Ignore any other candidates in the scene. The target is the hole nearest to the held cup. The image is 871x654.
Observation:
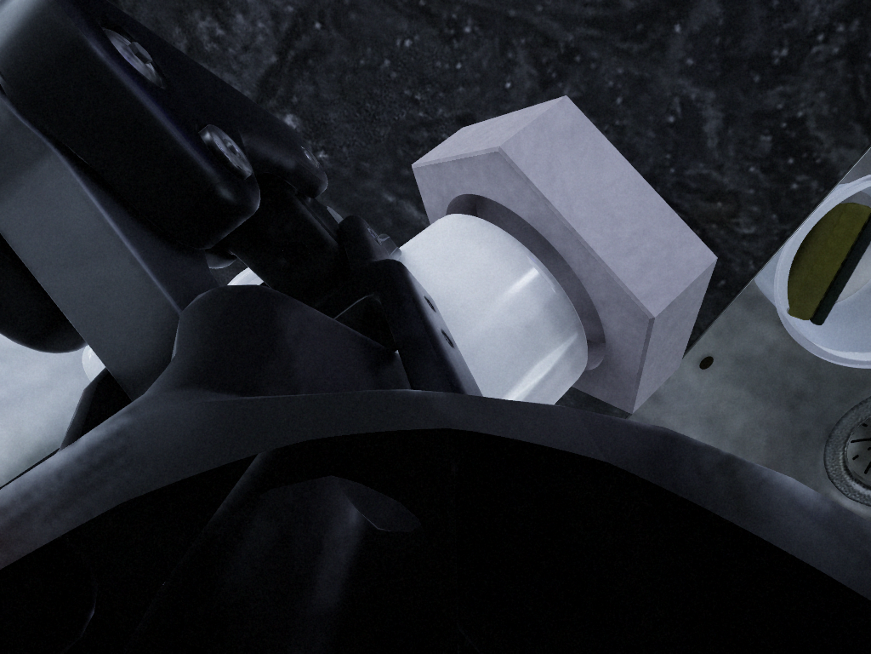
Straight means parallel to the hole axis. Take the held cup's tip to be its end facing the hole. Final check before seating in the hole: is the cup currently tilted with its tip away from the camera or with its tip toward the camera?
It is tilted with its tip 3.4° away from the camera.
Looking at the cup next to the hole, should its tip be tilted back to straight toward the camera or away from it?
Its tip should be tilted back toward the camera.
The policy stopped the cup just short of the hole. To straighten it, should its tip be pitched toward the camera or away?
Its tip should be pitched toward the camera.
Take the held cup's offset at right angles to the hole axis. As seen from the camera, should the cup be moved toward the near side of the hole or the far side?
near
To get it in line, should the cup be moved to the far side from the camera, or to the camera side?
To the camera side, 1.7 mm.
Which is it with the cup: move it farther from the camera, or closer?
Move it closer to the camera, 1.7 mm.
